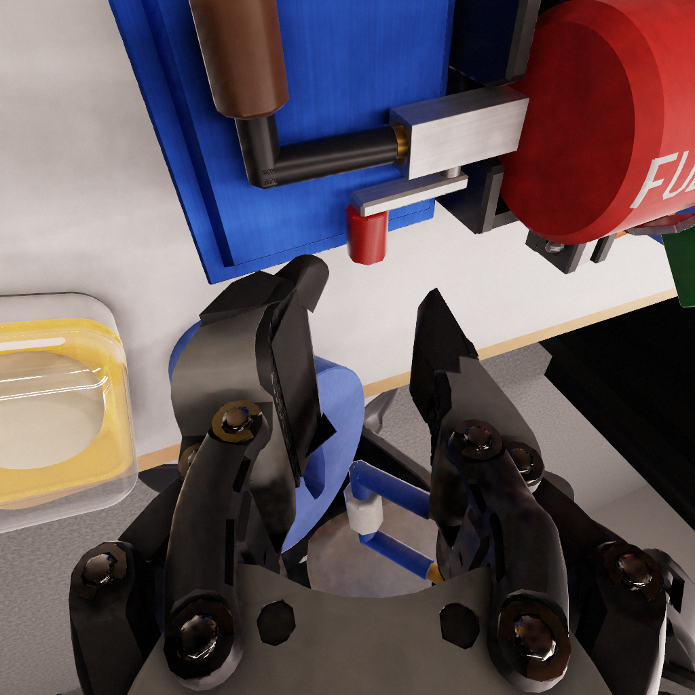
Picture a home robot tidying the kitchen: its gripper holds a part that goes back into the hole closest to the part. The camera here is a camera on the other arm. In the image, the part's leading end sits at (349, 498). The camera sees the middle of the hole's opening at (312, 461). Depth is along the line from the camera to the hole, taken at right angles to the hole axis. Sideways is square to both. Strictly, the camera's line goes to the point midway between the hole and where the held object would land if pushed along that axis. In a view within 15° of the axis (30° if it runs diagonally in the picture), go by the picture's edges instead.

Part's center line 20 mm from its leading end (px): (382, 515)
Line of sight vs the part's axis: 69 degrees
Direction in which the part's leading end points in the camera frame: [-0.83, -0.29, 0.47]
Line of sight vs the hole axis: 64 degrees
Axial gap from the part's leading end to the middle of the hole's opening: 35.7 mm
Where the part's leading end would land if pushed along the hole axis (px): (297, 469)
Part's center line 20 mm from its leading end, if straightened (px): (382, 516)

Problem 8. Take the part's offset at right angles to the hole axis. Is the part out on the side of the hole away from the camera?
No

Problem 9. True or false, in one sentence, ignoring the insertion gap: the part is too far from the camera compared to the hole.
False, it is not too far from the camera.
